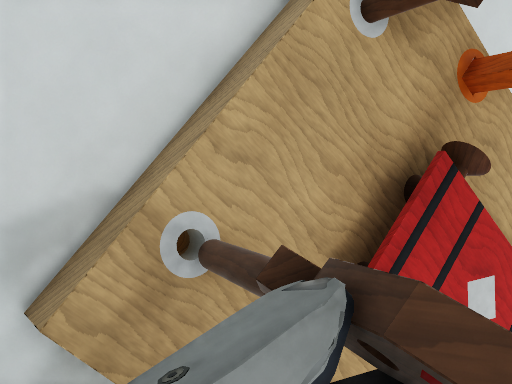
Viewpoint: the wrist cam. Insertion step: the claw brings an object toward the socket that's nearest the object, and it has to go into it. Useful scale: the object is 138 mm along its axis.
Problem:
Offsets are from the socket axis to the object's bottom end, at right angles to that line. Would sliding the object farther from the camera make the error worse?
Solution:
Yes
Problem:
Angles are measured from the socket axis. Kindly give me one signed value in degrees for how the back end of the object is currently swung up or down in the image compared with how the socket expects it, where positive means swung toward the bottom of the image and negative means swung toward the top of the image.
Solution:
+3°
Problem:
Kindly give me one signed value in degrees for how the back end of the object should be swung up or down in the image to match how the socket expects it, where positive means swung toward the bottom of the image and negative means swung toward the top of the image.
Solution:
-3°
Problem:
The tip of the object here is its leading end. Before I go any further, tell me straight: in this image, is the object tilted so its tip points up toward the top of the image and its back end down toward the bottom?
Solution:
Yes
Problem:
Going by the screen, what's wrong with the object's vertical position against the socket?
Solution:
It's low
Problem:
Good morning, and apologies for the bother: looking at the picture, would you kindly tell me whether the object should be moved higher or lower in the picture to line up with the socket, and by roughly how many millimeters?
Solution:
Higher, by 1.4 mm
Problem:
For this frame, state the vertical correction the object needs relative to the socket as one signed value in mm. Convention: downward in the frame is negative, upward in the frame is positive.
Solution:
+1.4 mm
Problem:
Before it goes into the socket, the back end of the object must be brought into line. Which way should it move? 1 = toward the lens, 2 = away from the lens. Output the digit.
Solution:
2
